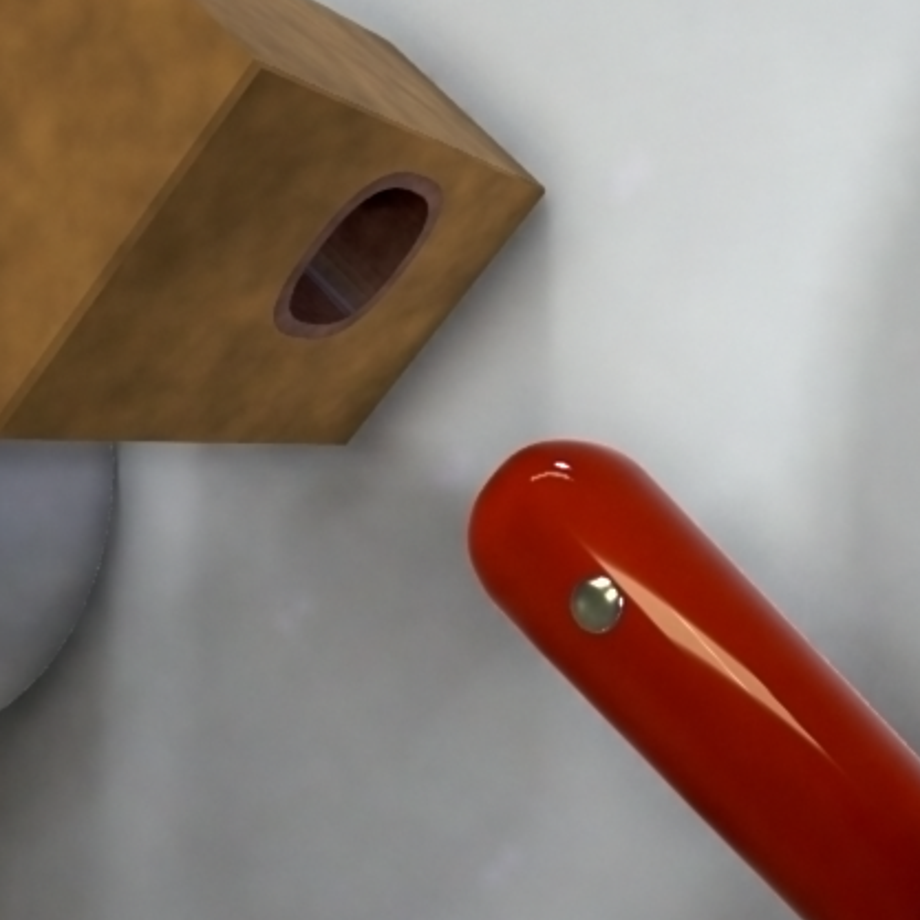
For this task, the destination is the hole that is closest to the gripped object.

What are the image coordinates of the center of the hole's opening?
(360, 258)

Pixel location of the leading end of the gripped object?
(505, 469)

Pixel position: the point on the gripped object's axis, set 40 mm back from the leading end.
(812, 786)

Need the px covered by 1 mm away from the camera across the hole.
5.0

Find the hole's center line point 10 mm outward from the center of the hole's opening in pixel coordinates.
(421, 318)

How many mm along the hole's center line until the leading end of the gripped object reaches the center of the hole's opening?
34 mm

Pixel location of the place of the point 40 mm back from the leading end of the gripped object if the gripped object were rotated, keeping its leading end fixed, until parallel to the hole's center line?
(815, 783)

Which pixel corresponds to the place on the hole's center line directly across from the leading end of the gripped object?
(575, 472)

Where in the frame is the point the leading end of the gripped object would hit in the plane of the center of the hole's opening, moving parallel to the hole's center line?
(267, 228)

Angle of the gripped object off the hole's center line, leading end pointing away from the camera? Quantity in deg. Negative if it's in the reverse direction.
0.6

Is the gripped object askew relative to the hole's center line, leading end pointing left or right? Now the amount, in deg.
right, 0.5 degrees

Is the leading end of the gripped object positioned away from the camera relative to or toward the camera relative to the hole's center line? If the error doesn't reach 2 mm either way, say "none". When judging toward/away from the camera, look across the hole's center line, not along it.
toward

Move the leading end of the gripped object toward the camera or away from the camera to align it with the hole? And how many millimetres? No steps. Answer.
away, 15 mm
